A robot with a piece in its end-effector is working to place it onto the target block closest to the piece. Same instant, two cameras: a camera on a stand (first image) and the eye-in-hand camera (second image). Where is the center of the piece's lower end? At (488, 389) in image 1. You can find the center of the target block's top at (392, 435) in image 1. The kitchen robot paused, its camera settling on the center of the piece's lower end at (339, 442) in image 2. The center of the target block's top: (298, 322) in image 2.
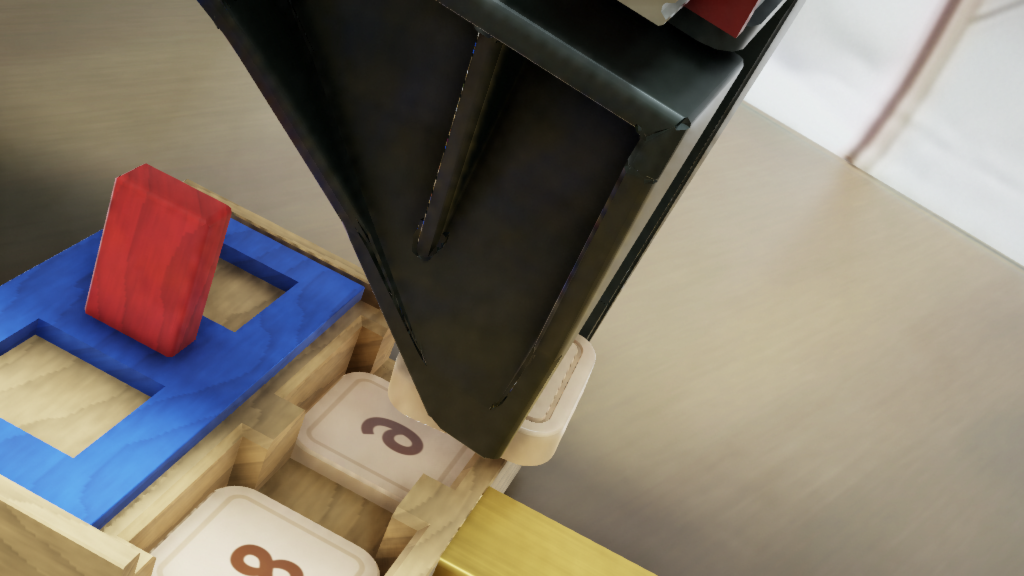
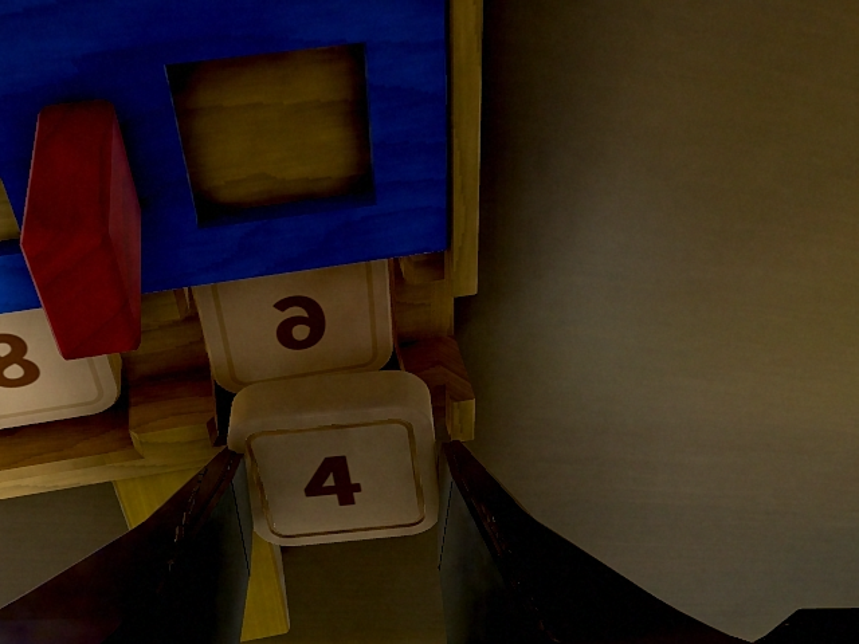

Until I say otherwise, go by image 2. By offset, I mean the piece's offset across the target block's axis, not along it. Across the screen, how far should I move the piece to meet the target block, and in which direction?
3 mm to the left
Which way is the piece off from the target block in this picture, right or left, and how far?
Right, 3 mm
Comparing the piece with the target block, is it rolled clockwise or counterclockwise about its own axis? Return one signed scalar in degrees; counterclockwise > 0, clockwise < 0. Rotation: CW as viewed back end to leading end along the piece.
3.3
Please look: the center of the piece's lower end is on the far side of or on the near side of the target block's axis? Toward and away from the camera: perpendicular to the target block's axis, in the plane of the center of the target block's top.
Far side
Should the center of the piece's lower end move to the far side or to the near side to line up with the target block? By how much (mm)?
Near side, 12 mm
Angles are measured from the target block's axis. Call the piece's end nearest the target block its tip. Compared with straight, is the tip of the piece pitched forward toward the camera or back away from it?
The tip is pitched back away from the camera.
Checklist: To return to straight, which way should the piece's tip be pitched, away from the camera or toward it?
The tip should be pitched 2.3° toward the camera.
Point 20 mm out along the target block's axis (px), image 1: (429, 338)
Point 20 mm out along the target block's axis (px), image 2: (315, 420)
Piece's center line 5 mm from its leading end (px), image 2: (338, 468)
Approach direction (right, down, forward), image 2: [-0.20, -0.66, 0.72]
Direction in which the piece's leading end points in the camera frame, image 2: [-0.05, -0.65, 0.76]
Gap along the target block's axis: 15 mm
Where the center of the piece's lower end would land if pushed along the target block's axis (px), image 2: (326, 373)
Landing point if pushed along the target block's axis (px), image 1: (459, 458)
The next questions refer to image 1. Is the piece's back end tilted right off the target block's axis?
No
